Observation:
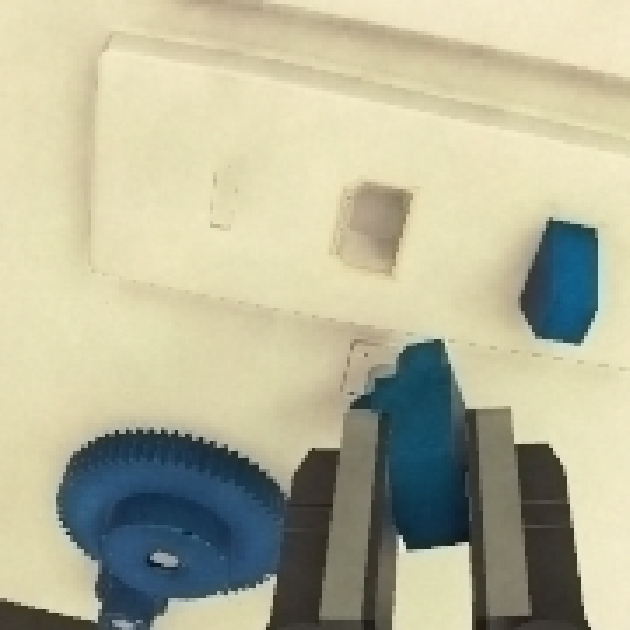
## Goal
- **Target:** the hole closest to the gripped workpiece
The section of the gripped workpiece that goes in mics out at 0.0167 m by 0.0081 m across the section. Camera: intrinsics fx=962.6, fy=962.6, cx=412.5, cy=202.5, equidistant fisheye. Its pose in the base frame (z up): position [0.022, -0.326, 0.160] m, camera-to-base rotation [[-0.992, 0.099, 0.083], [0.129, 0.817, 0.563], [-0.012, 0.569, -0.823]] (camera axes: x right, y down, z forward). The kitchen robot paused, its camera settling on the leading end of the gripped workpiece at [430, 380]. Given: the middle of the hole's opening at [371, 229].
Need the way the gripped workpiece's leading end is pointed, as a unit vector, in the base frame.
[-0.01, 0.02, -1.00]
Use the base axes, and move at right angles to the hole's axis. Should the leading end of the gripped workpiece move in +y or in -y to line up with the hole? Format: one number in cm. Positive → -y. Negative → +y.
+0.65
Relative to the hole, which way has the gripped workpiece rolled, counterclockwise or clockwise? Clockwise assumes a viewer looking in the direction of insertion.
Counterclockwise
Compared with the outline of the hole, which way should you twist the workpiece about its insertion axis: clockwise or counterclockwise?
Twist it clockwise.
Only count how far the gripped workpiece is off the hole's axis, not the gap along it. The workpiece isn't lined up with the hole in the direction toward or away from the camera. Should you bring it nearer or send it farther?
Nearer
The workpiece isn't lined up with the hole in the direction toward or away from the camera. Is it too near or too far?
Too far
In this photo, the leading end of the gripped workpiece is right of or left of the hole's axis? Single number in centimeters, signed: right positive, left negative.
+1.11
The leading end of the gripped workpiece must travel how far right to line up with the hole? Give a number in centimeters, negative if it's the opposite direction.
-1.11
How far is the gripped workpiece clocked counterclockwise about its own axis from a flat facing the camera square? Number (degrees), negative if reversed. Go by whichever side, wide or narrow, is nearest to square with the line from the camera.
+15
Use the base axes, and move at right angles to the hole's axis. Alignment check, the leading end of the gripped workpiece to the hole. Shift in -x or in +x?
+x
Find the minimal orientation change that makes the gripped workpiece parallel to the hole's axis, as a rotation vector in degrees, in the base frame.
[-1, -1, 0]
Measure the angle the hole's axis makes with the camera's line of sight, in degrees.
36°
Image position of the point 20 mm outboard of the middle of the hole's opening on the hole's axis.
[366, 299]
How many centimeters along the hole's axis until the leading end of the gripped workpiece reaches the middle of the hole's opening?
3.40 cm
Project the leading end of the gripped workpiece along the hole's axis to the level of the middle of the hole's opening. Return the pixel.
[430, 252]
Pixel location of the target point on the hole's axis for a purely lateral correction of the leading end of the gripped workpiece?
[362, 356]
